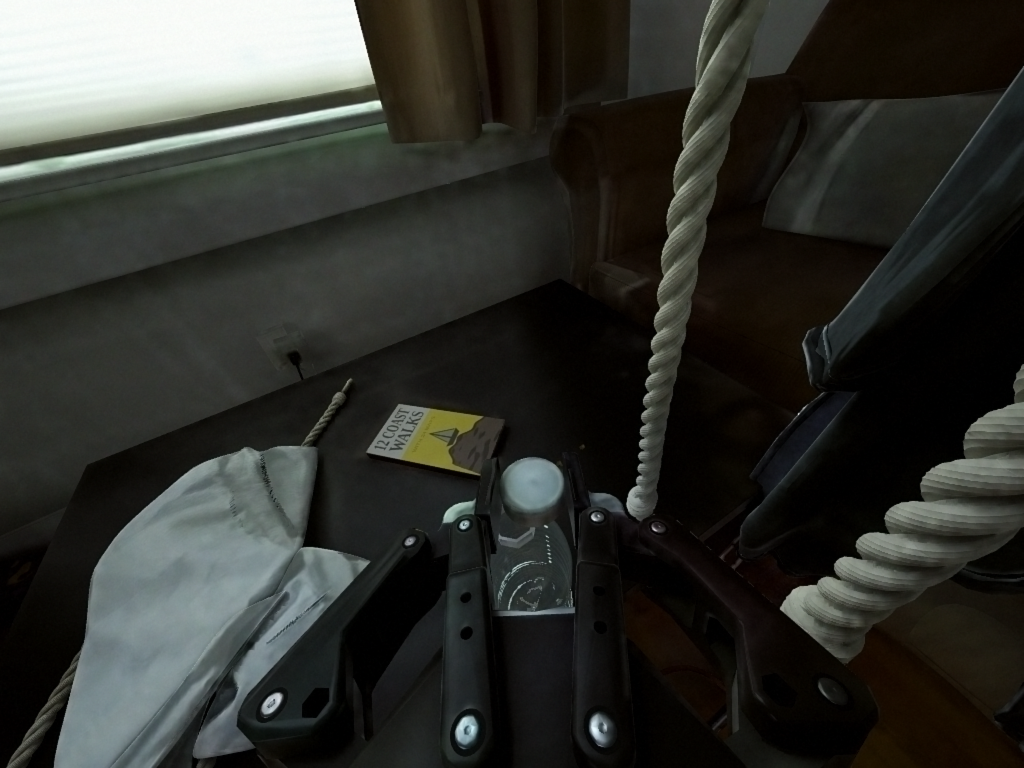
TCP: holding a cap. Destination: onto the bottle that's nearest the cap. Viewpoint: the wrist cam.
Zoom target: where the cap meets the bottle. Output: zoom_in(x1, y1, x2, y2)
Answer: zoom_in(470, 420, 630, 580)
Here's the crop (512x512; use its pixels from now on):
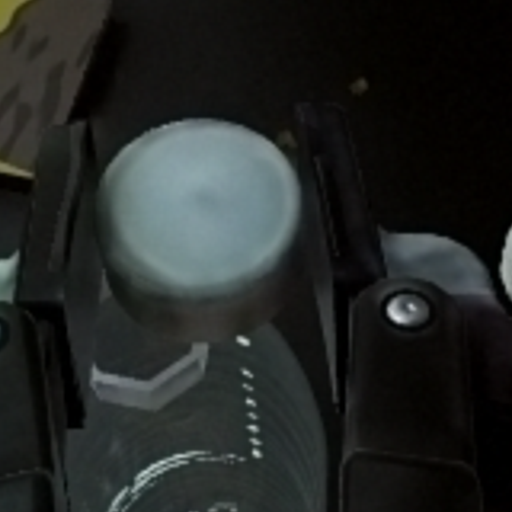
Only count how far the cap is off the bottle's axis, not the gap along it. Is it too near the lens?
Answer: Yes
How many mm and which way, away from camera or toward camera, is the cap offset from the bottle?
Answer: 5 mm toward the camera.
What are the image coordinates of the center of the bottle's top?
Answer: (137, 316)
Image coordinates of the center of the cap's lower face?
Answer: (203, 247)
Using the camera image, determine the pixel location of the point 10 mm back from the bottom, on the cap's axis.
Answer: (196, 207)
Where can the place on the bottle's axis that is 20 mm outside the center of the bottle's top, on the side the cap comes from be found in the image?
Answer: (122, 258)
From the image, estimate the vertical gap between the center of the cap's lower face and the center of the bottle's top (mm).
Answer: 28
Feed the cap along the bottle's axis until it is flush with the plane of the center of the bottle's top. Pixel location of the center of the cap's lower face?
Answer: (216, 332)
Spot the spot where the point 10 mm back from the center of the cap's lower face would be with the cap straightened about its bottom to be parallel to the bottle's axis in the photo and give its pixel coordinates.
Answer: (198, 212)
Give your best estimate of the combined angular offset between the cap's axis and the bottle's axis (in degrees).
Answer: 4
